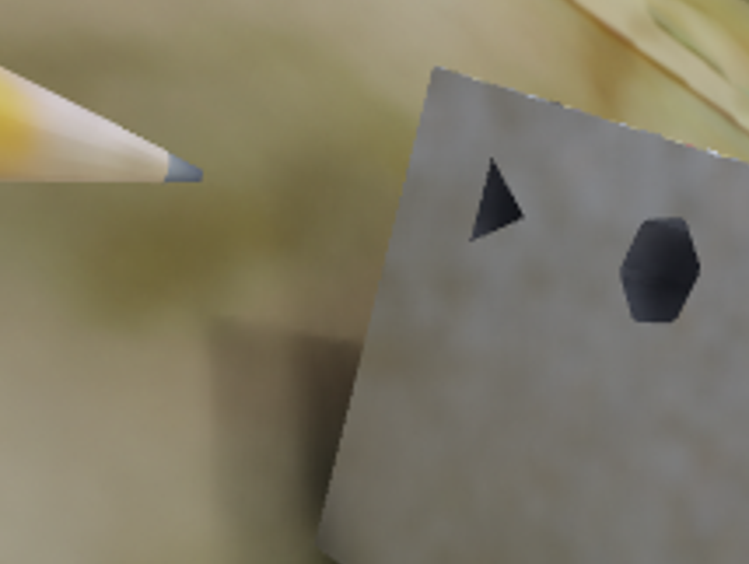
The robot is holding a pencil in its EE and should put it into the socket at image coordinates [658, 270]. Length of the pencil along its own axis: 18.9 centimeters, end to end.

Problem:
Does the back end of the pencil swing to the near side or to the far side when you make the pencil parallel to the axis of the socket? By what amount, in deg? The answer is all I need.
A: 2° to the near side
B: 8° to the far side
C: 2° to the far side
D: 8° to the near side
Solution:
D
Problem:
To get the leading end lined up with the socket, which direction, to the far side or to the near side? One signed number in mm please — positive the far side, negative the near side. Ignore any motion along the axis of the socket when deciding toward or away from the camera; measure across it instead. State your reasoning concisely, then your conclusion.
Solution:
Leading end at (200, 175), socket at (658, 270)
Gap along the axis ≈ 28.4 mm
Pushed straight in, it lands at (575, 272)
Its miss has a component of 81.2 px to the far side
Scale that way ≈ 8.31 px/mm
Offset = 81.2 / 8.31 = 9.8 mm
Answer: -9.8
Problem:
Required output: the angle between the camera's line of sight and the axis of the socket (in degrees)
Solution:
49
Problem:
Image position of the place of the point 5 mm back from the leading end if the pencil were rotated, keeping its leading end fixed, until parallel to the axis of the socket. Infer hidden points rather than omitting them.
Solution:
(108, 152)
